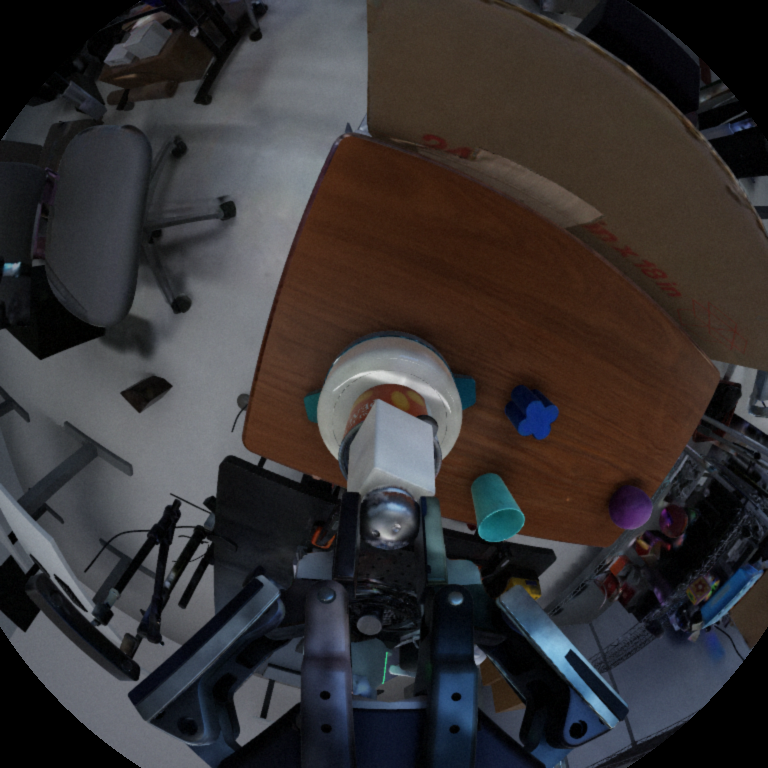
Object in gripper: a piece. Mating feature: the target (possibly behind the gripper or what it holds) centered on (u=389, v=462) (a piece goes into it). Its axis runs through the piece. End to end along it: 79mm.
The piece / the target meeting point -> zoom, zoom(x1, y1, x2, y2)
zoom(240, 270, 530, 560)
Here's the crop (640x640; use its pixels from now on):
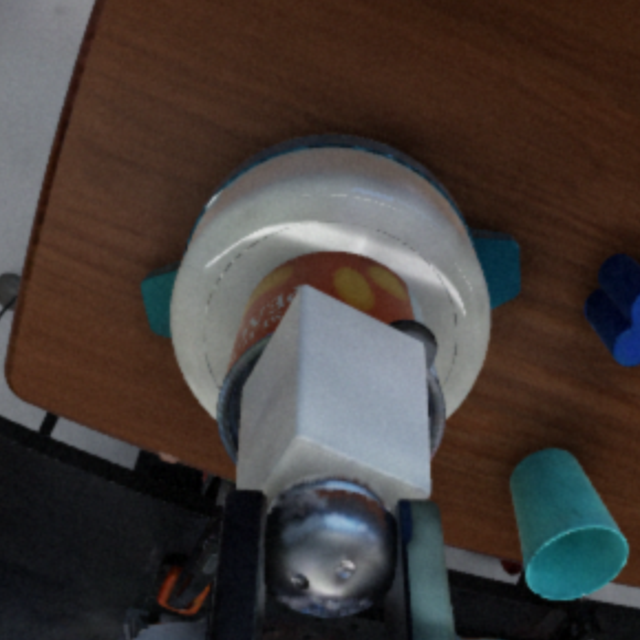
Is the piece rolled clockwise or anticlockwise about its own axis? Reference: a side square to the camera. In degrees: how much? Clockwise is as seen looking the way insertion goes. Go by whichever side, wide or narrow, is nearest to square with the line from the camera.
clockwise, 28 degrees
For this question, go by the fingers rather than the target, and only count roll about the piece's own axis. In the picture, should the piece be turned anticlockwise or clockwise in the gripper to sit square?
anticlockwise
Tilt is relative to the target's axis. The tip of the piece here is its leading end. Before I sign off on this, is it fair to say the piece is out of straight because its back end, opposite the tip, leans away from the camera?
No
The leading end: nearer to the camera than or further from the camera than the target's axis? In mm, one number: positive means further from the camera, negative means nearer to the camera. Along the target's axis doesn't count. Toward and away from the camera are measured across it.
-22.3
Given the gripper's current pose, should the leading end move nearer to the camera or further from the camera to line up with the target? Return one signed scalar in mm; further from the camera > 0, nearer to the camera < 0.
+22.3
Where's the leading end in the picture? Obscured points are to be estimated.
(332, 366)
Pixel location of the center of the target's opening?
(330, 424)
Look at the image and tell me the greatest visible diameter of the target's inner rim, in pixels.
205 px
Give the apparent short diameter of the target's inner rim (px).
166 px
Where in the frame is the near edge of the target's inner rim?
(332, 333)
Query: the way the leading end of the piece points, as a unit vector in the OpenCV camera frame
[0.02, -0.32, 0.95]
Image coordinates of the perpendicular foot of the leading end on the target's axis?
(330, 436)
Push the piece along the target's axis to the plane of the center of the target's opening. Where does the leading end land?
(332, 355)
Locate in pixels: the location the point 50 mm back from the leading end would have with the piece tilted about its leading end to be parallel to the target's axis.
(329, 493)
